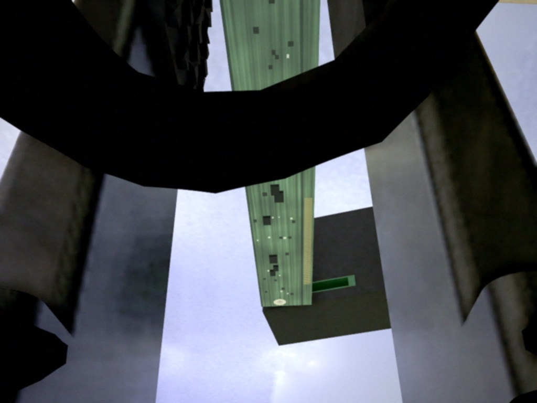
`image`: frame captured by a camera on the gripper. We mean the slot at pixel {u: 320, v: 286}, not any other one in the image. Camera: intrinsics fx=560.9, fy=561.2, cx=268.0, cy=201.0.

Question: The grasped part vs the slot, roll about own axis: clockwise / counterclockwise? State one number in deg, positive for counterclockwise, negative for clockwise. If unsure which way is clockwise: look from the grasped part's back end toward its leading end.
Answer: 0

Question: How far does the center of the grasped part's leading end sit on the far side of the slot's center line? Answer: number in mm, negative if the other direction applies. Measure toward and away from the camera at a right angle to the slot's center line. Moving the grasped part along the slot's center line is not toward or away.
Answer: -5.5

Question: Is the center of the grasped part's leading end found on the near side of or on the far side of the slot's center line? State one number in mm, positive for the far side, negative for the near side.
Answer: -5.5

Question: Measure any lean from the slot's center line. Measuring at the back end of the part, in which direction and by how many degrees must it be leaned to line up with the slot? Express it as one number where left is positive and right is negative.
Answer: +9°

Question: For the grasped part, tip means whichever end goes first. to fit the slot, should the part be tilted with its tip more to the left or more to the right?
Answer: right
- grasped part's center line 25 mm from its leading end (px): [284, 273]
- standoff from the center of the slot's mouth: 3.6 mm
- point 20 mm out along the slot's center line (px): [308, 253]
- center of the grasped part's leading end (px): [286, 304]
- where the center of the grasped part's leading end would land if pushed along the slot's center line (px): [288, 310]

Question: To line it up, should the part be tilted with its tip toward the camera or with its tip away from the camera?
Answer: Tilt it 15° with its tip toward the camera.

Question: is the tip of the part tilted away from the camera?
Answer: yes
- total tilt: 18 deg
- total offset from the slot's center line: 16.0 mm
